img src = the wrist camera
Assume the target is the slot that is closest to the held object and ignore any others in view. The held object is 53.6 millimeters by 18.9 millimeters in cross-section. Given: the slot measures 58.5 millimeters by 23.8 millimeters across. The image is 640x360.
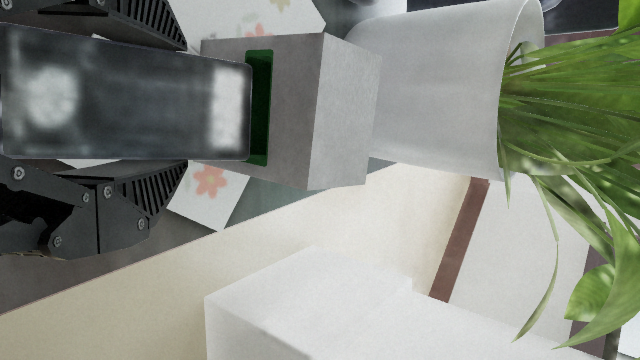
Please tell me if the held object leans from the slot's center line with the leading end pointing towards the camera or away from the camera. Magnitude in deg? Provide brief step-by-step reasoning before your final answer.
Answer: If it were straight, the held object would be seen about 49° from end-on
It's seen about 65° from end-on
Its rear end leans 65 - 49 = 16° away from the camera, so its leading end points towards the camera
Answer: 16 degrees towards
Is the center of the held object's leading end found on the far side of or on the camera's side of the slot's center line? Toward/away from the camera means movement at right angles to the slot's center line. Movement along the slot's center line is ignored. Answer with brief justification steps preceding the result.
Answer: Leading end at (245, 112), slot at (256, 107)
Gap along the axis ≈ 4.3 mm
Pushed straight in, it lands at (251, 113)
Its miss has a component of 4.0 px away from the camera
Scale that way ≈ 1.17 px/mm
Offset = 4.0 / 1.17 = 3.4 mm
Answer: far side
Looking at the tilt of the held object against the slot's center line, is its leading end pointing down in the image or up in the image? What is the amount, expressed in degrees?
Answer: 2 degrees up
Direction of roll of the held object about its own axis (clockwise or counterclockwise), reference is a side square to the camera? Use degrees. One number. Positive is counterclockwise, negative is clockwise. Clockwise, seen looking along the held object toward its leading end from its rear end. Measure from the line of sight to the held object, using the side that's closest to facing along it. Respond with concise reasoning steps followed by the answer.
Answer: Across its leading end, its midline runs from (243, 158) to (248, 66)
Square to the camera, that would run from (243, 157) to (248, 66)
So it's rolled about 0°
Answer: 0
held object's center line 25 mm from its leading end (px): (203, 109)
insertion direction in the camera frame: [0.61, -0.05, 0.79]
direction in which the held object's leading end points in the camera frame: [0.80, -0.02, 0.59]
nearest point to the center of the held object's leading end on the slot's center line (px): (250, 107)
